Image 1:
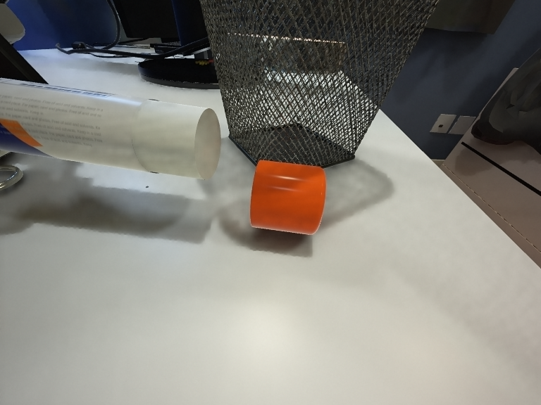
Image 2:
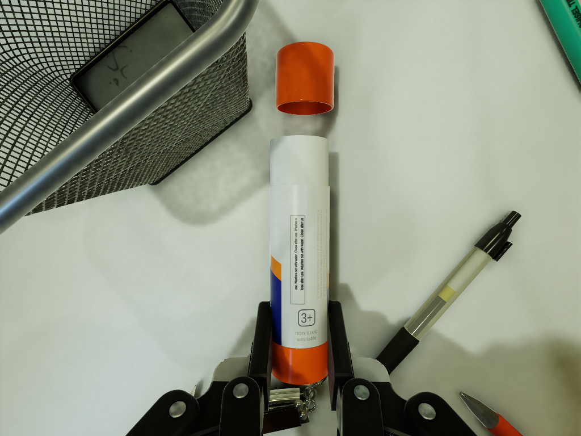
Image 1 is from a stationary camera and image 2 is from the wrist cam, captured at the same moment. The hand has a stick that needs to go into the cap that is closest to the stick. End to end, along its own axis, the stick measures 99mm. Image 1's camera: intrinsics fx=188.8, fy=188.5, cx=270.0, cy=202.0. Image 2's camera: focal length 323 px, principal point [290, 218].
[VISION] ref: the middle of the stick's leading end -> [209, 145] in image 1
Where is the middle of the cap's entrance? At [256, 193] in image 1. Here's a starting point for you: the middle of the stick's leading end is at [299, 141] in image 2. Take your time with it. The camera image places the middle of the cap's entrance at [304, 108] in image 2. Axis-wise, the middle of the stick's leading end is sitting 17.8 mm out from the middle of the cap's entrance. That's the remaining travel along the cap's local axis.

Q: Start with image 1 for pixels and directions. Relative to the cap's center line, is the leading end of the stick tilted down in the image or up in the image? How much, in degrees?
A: down, 2°
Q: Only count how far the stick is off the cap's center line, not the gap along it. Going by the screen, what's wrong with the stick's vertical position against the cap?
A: It's high
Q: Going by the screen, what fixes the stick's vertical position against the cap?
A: Bring it lower
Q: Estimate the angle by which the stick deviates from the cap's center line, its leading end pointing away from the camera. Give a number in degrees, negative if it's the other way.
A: 2
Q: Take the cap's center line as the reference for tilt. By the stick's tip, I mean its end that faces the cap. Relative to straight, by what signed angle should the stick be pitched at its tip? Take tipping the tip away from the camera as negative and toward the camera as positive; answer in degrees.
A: +2°
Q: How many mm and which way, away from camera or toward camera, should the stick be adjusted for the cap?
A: 8 mm away from the camera.
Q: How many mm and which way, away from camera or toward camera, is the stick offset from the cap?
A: 8 mm toward the camera.
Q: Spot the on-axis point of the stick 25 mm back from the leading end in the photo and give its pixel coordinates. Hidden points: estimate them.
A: [143, 136]
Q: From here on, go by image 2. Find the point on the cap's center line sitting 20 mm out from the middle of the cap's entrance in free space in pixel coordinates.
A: [304, 151]
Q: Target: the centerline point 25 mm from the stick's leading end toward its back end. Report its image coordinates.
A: [299, 200]
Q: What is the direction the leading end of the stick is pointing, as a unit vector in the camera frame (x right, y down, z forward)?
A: [0.00, -1.00, -0.05]
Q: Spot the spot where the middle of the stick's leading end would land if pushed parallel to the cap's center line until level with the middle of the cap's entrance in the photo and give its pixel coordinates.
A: [299, 98]
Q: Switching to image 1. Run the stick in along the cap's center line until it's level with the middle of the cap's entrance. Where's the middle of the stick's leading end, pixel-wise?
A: [258, 151]
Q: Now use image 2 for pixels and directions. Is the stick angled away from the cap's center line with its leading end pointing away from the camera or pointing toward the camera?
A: away
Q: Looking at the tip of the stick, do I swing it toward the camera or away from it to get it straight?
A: Toward
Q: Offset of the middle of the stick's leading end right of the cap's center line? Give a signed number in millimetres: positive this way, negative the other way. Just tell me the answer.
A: -2
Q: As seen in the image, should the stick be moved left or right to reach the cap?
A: Right
